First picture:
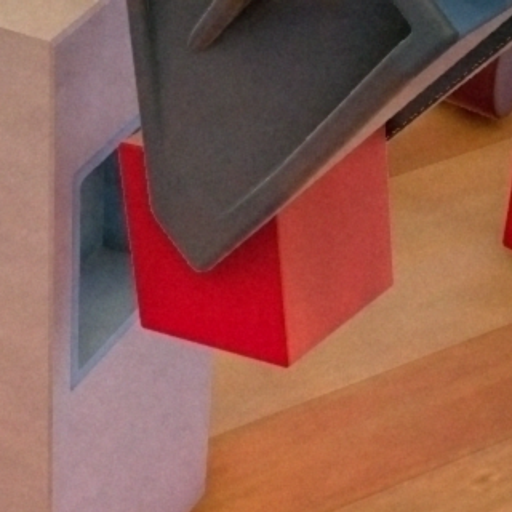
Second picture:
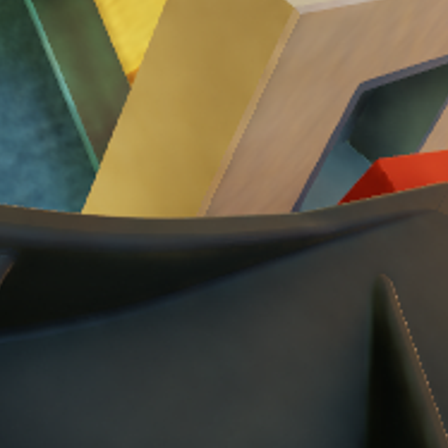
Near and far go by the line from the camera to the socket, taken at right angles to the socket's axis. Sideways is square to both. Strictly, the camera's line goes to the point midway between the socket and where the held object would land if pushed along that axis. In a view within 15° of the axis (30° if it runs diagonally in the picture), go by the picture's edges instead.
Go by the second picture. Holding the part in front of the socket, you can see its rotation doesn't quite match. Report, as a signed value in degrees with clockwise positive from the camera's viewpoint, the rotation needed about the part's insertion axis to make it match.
-2.4 degrees

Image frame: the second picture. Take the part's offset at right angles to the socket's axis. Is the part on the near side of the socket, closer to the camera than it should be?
Yes

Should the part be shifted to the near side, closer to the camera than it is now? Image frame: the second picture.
No

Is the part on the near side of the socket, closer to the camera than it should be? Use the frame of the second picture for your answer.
Yes

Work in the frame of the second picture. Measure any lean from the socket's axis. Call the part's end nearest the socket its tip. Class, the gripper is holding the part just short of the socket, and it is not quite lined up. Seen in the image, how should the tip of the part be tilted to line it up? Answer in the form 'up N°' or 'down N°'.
down 14.4°

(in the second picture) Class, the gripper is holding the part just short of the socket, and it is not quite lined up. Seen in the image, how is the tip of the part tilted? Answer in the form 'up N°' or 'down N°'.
up 14.4°

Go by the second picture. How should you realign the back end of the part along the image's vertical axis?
Tilt it up

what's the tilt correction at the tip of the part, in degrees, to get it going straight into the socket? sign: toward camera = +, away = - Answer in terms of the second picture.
+4.0°

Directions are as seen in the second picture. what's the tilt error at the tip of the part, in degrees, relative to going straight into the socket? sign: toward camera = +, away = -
-4.0°

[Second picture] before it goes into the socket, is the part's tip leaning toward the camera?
no

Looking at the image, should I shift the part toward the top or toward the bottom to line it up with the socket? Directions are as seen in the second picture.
Shift it toward the top of the image.

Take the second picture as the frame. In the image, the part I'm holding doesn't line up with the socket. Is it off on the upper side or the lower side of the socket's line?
lower

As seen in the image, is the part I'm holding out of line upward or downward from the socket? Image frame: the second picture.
downward
